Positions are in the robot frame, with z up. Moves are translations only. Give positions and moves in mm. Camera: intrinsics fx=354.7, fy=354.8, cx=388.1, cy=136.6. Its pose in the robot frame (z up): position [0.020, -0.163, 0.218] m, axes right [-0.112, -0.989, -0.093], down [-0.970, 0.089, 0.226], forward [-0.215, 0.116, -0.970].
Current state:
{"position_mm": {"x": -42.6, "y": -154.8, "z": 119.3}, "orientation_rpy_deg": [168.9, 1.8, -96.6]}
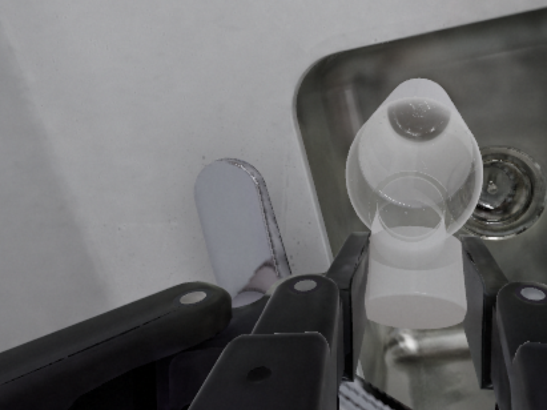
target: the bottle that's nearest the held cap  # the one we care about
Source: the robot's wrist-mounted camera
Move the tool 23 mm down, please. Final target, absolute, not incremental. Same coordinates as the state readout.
{"x": -42.6, "y": -154.8, "z": 96.3}
